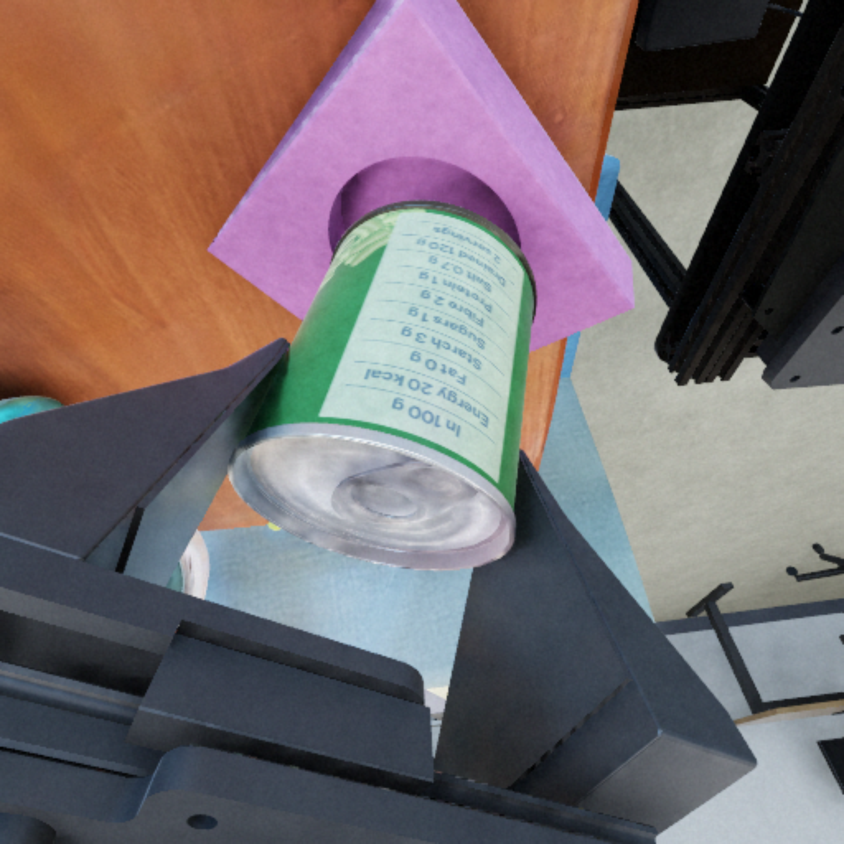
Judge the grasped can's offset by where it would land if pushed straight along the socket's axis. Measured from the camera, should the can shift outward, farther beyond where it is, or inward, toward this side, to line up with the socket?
Outward
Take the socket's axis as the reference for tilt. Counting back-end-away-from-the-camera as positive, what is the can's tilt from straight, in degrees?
-2 degrees
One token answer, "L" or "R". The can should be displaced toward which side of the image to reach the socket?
L
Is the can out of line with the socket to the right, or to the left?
right
